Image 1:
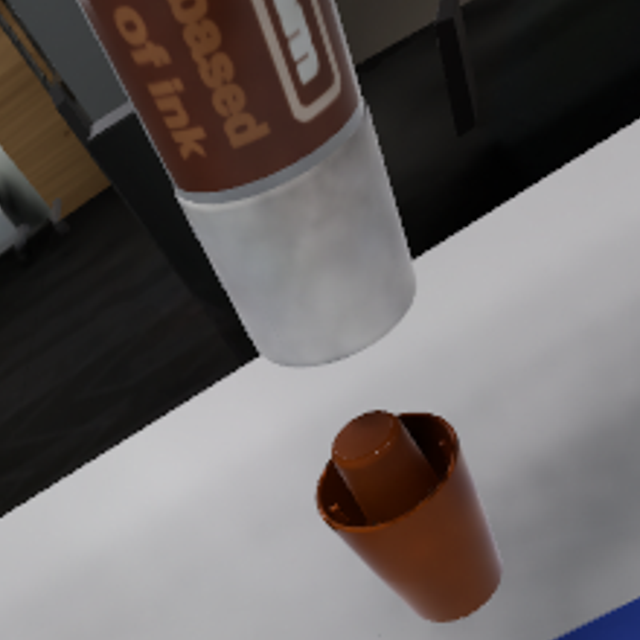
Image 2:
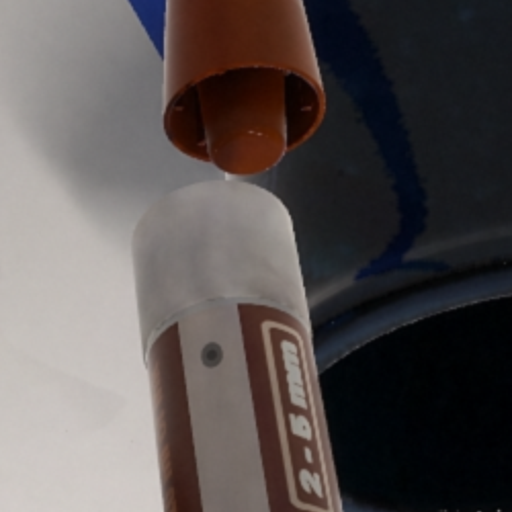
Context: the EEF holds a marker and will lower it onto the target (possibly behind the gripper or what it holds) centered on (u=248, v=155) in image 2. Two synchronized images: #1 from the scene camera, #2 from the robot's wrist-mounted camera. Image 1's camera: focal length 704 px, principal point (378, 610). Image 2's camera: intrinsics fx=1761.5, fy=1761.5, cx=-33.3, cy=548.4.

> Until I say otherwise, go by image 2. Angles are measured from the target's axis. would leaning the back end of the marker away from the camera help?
yes
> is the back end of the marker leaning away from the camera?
no
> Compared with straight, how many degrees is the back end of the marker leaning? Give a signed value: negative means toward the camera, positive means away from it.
-8°
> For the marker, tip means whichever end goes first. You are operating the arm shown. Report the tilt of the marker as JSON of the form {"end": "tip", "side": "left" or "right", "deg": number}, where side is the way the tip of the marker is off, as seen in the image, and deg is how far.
{"end": "tip", "side": "left", "deg": 3}
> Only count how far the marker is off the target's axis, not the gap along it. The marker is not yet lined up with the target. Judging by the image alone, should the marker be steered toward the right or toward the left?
Toward the right
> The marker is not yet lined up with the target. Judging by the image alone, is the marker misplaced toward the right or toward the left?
Toward the left
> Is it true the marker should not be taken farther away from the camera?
No
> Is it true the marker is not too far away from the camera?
Yes
